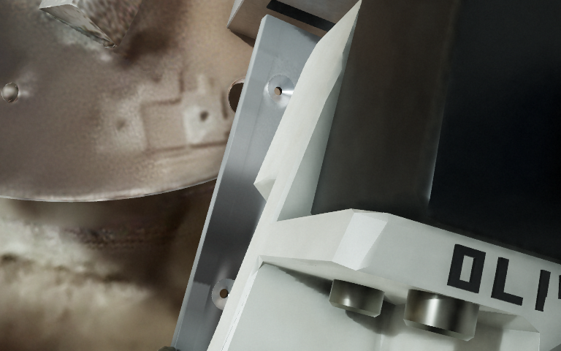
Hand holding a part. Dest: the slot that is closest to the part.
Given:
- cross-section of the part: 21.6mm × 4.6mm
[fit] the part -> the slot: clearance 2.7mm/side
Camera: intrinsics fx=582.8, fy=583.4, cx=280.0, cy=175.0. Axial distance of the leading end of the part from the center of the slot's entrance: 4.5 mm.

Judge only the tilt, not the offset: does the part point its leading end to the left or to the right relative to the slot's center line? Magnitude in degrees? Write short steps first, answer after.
Leading end at (295, 28)
50 mm back along its center line: (254, 180)
If it were straight, that would be at (248, 180)
The difference has a component of 6.2 px to the right
At about 3.29 px/mm, that's 6.2 / 3.29 = 1.9 mm
Its tail end leans asin(1.9 / 50) = 2° that way, so its leading end points to the left
Answer: Left, 2°
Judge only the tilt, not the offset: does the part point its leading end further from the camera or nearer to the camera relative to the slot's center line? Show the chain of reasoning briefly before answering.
If it were straight, the part would be seen about 72° from end-on
It's seen about 66° from end-on
Its tail end leans 72 - 66 = 6° nearer to the camera, so its leading end points further from the camera
Answer: Further
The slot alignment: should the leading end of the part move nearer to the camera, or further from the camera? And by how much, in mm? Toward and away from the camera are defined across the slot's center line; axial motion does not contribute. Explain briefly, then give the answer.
Leading end at (295, 28), slot at (308, 18)
Gap along the axis ≈ 4.5 mm
Pushed straight in, it lands at (299, 15)
Its miss has a component of 0.2 px nearer to the camera
Scale that way ≈ 1.06 px/mm
Offset = 0.2 / 1.06 = 0.2 mm
Answer: Further, 0.2 mm
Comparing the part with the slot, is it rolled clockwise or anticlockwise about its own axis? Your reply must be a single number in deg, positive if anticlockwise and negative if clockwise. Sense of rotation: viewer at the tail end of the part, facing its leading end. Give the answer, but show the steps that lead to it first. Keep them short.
Across its leading end, its midline runs from (264, 15) to (324, 41)
Matched to the slot, that would run from (263, 16) to (326, 40)
So it's rolled about 7° clockwise
Answer: -7
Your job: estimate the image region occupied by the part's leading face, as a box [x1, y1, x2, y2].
[261, 12, 328, 43]
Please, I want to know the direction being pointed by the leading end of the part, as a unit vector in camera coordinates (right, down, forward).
[0.25, -0.95, 0.18]
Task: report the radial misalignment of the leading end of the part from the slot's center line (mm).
3.1 mm
